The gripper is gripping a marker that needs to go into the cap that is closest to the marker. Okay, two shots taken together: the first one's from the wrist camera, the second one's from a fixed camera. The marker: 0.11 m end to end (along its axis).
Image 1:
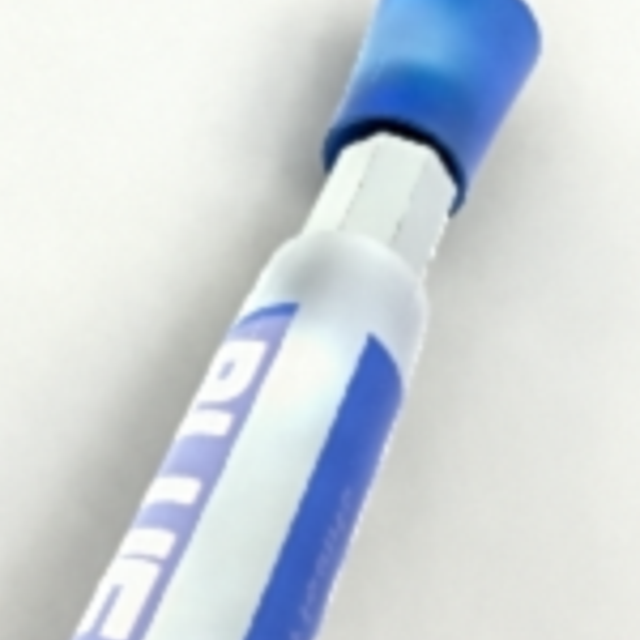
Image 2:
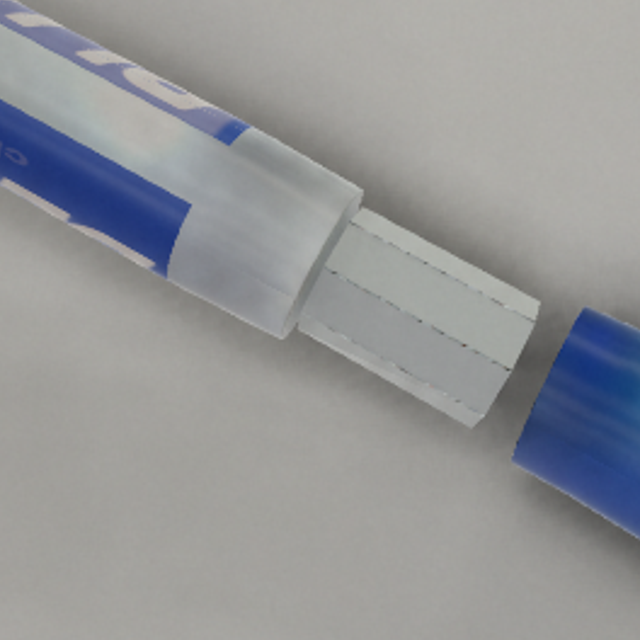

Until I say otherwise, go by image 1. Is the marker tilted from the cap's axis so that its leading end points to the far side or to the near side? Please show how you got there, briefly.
If it were straight, the marker would be seen about 48° from end-on
It's seen about 37° from end-on
Its back end leans 48 - 37 = 11° to the near side, so its leading end points to the far side
Answer: Far side
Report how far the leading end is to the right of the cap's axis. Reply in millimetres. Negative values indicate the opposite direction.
+0.7
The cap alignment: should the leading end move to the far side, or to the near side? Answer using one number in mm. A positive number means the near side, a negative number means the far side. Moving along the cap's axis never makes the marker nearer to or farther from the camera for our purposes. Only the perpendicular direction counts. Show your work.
Image 1: leading end at (394, 187), cap at (393, 171)
Image 2: leading end at (506, 365), cap at (548, 383)
Let g be the gap along the axis, d the offset away from image 1's camera, and s the offset to the right in image 1
s ≈ 0.7 mm
In image 1 it looks 1.5 mm out along the axis: 0.74 g + 0.67 d = 1.5
In image 2 it looks 4.0 mm out along the axis: 1.0 g - 0.05 d + 0.01 s = 4.0
Solving: g = 3.9 mm, d = -2.1 mm
Answer: -2.1
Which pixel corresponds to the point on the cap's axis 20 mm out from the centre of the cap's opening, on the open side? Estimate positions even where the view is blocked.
(330, 310)
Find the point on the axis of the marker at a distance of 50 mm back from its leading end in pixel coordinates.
(245, 527)
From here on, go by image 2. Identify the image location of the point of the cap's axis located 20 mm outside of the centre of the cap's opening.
(355, 287)
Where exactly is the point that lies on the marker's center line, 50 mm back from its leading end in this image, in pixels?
(49, 113)
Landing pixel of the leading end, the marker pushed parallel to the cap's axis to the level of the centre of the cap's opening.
(546, 385)
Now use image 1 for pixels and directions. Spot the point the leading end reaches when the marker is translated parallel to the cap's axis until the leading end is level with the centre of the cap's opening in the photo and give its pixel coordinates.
(405, 162)
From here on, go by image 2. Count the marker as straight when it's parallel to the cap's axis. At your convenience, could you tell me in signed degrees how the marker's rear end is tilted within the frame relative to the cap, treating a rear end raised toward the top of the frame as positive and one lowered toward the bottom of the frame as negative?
+2°
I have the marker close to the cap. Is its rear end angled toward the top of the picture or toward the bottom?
Top
